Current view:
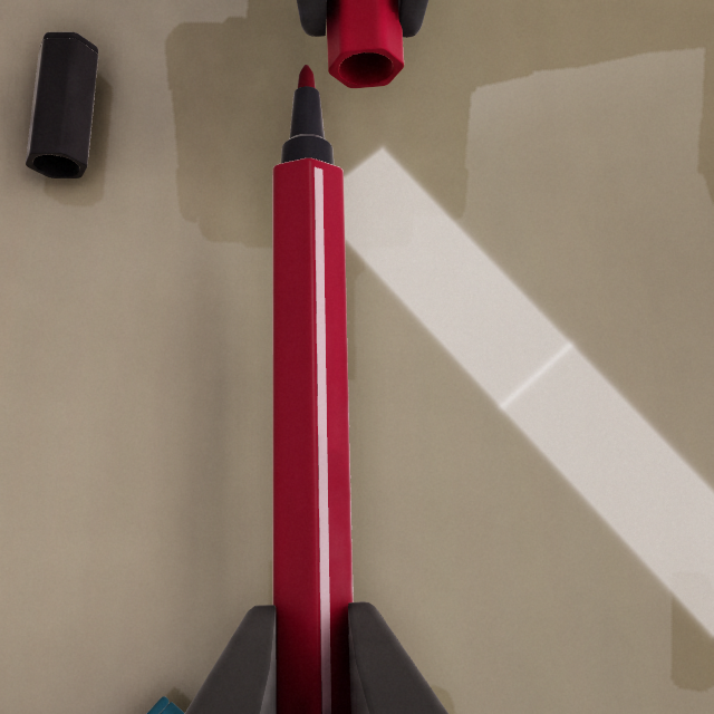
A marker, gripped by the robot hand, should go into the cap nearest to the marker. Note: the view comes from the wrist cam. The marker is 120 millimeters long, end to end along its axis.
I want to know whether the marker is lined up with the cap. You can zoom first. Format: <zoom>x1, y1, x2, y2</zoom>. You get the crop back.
<zoom>90, 0, 420, 330</zoom>
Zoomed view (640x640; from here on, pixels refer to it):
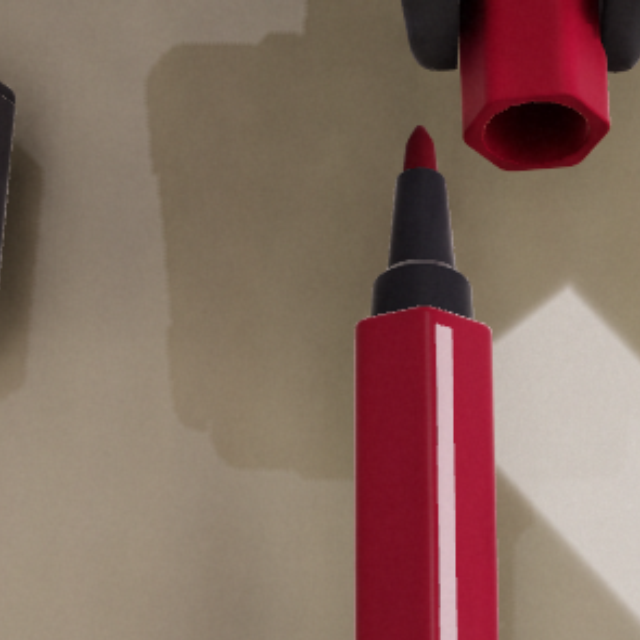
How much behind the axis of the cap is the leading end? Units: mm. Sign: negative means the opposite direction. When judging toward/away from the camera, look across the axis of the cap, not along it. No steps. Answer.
-3.8
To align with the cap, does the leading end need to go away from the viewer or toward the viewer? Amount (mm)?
Away, 3.8 mm
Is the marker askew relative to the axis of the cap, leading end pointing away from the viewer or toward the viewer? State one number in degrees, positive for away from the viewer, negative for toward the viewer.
-1
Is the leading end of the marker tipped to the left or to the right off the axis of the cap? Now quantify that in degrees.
Right, 1°
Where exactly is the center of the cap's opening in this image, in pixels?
(536, 134)
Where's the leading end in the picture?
(420, 126)
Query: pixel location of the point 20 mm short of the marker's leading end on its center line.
(422, 369)
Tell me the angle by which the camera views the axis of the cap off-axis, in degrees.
57°
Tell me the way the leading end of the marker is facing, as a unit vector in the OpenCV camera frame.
[-0.02, -0.97, 0.23]
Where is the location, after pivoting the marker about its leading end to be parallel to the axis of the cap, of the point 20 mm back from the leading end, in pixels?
(426, 368)
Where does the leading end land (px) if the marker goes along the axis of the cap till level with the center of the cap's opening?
(419, 109)
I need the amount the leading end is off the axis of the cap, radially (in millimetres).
9.7 mm
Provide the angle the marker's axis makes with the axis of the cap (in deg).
1°
